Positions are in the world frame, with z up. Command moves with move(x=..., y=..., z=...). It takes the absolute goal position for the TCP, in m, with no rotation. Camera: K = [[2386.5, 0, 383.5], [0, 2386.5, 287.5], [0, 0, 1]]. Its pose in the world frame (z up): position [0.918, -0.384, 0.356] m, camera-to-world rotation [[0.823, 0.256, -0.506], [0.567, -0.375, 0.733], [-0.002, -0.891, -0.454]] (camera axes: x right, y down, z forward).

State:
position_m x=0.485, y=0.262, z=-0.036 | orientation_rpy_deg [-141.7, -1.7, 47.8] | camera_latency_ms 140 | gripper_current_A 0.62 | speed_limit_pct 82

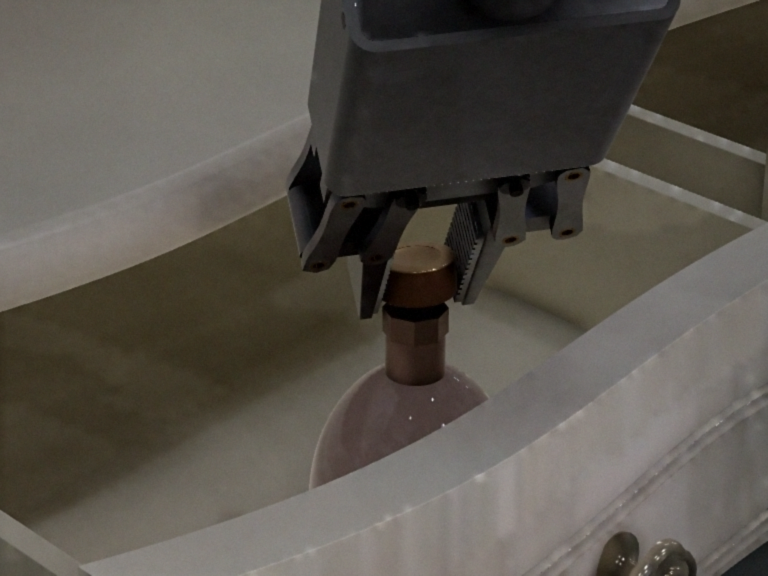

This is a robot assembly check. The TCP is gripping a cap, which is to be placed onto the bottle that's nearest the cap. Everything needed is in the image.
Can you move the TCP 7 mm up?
move(x=0.485, y=0.262, z=-0.029)
